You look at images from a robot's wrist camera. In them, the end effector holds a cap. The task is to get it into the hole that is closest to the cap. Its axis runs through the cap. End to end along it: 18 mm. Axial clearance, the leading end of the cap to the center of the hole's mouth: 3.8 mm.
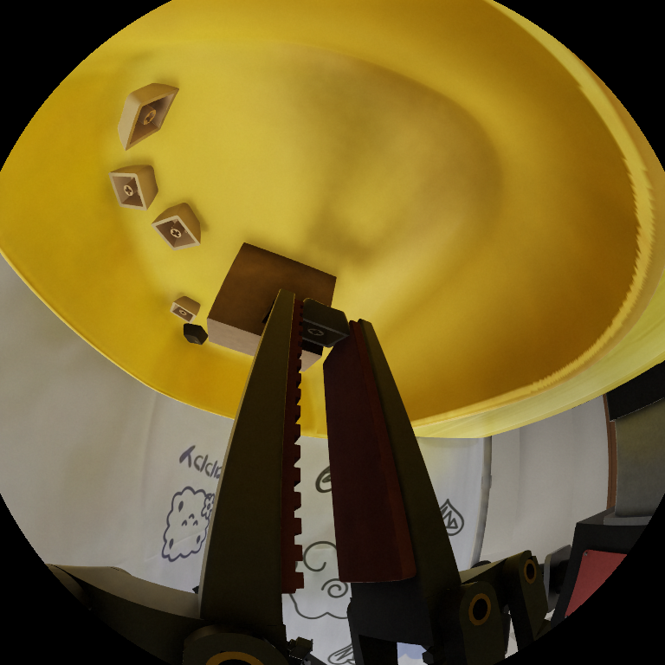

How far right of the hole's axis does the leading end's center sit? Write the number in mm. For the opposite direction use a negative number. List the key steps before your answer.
Leading end at [309, 328], hole at [289, 317]
Gap along the axis ≈ 3.8 mm
Pushed straight in, it lands at [306, 332]
Its miss has a component of 17.9 px right
Scale that way ≈ 2.61 px/mm
Offset = 17.9 / 2.61 = 6.9 mm
=> 6.9
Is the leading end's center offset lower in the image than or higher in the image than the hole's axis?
Lower
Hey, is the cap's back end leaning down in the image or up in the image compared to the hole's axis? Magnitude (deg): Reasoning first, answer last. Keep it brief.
Leading end at [309, 328]
10 mm back along its center line: [319, 320]
If it were straight, that would be at [319, 315]
The difference has a component of 4.8 px down in the image
At about 2.72 px/mm, that's 4.8 / 2.72 = 1.8 mm
Its back end leans asin(1.8 / 10) = 10° that way, so its leading end points up in the image
=> Down, 10 deg
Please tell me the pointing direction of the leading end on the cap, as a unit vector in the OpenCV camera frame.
[-0.40, 0.22, 0.89]
